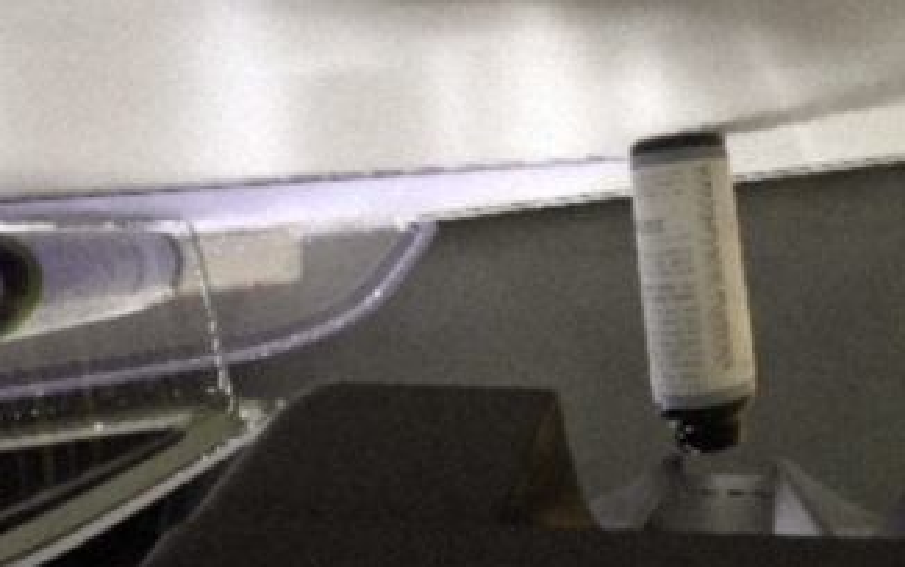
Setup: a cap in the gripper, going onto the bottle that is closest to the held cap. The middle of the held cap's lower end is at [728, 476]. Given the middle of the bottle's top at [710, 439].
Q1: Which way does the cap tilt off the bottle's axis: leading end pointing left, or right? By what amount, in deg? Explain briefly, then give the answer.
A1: Leading end at [728, 476]
10 mm back along its center line: [726, 528]
If it were straight, that would be at [733, 523]
The difference has a component of 7.8 px left
At about 4.54 px/mm, that's 7.8 / 4.54 = 1.7 mm
Its rear end leans asin(1.7 / 10) = 10° that way, so its leading end points right
=> 10° right

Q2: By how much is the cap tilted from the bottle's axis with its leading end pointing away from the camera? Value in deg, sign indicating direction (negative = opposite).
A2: +23
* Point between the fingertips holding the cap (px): [722, 472]
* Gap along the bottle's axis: 7.6 mm
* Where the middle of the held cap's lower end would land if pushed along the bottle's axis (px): [724, 440]
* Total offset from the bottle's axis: 3.7 mm
